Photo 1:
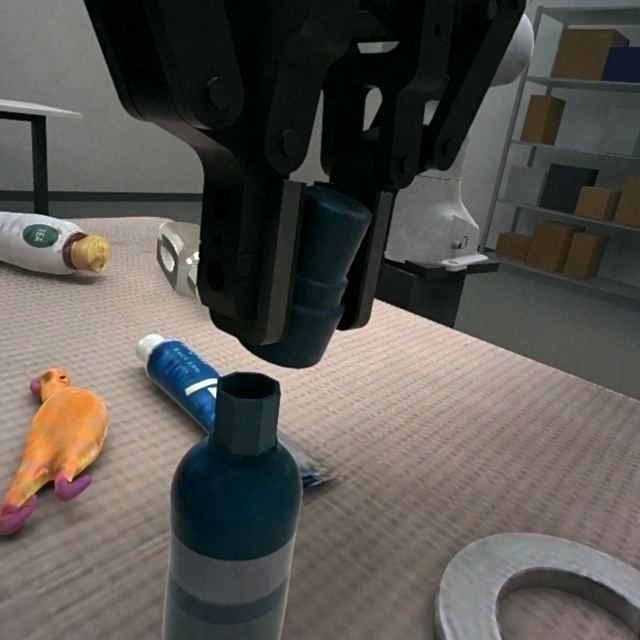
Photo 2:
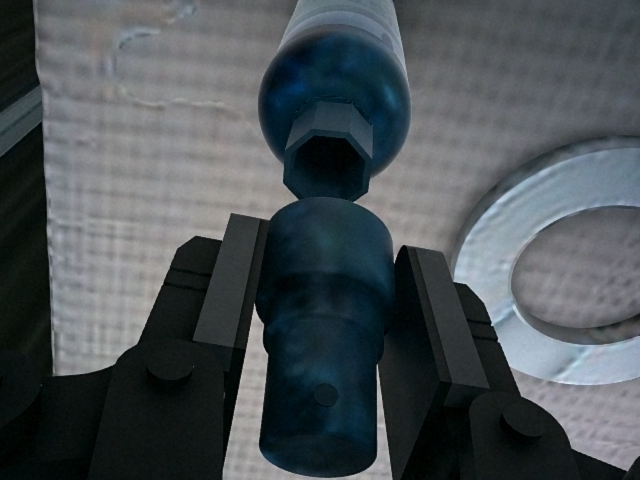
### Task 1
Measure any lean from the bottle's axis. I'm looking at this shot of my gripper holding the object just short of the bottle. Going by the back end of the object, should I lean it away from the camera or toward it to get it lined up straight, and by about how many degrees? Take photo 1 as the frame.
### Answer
Away from the camera, 9°
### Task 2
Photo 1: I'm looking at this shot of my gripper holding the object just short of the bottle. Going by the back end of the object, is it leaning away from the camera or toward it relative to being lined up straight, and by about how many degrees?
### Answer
Toward the camera, 9°
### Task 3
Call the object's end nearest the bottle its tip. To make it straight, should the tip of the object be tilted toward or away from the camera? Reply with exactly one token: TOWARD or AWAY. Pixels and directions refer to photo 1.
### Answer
TOWARD
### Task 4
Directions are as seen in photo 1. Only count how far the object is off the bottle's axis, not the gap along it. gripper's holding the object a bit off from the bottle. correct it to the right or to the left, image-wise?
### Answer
to the left
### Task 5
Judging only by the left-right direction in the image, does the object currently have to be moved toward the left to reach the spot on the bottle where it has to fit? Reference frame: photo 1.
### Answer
Yes
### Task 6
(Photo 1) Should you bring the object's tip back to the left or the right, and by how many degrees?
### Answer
The right, 12°
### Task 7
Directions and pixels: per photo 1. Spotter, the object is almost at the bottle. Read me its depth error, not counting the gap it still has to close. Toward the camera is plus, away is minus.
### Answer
+3.1 mm
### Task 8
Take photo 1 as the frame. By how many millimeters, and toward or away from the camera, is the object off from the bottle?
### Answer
3.1 mm toward the camera.
